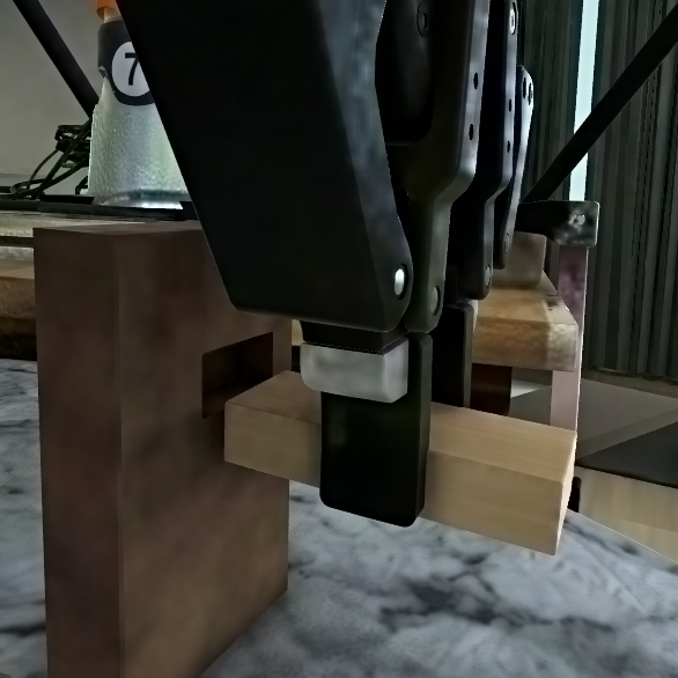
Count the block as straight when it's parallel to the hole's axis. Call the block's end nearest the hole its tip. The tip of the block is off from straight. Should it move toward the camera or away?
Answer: away
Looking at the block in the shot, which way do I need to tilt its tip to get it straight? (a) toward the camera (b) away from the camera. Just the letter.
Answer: b
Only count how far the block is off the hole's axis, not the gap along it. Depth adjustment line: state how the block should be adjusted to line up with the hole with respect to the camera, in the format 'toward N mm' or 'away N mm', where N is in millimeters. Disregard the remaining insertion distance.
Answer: toward 3.5 mm
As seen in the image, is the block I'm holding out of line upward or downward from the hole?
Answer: downward
